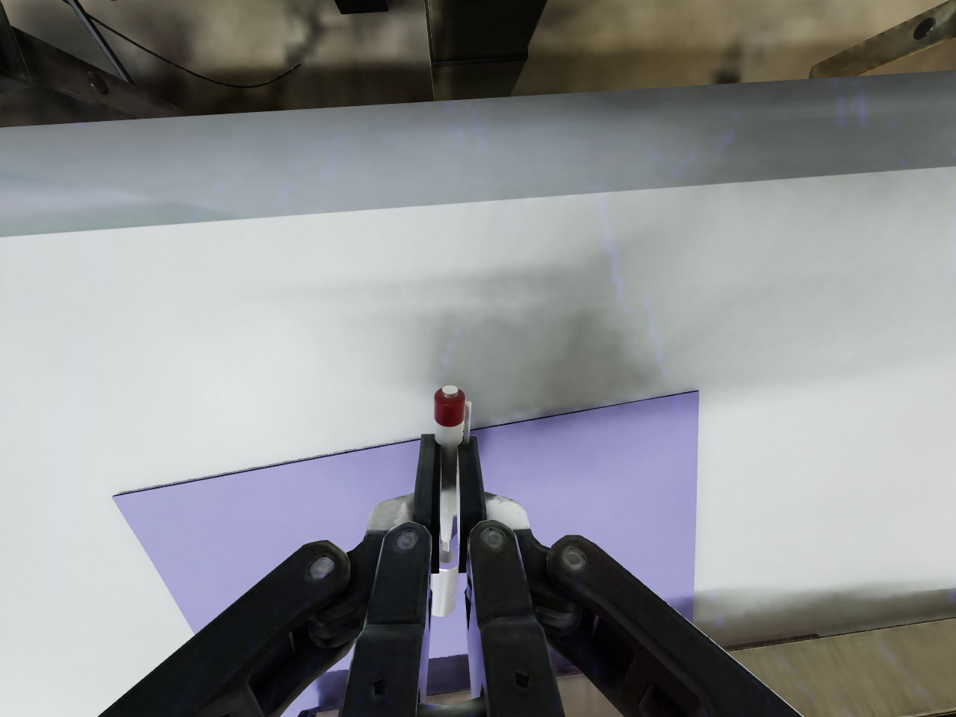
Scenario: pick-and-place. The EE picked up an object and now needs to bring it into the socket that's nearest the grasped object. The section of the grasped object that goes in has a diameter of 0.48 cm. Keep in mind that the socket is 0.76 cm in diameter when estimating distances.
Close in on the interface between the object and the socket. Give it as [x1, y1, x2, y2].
[400, 470, 530, 600]
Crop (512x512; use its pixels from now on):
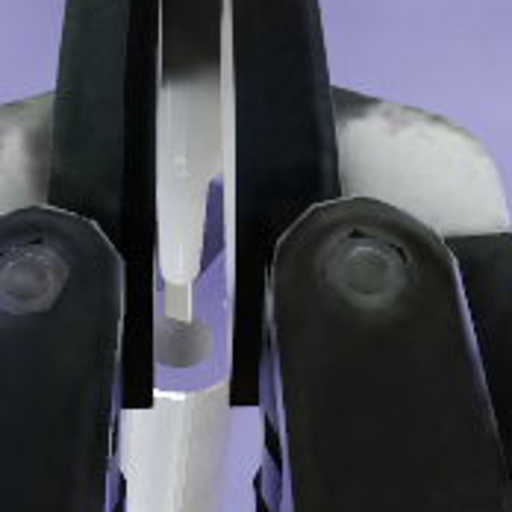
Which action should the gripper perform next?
Swing the object's tail end 3.0° to the right and 10.6° further from the camera, pivoting on its leading end. Move the object 5.9 mm further from the camera. Then slide it straight in.
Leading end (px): (178, 315)
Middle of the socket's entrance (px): (178, 339)
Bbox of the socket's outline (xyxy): [144, 312, 212, 368]
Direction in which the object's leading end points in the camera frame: [-0.06, 0.88, 0.48]
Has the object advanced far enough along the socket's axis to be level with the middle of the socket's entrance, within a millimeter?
No
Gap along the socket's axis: 9.3 mm
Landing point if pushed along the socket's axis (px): (171, 383)
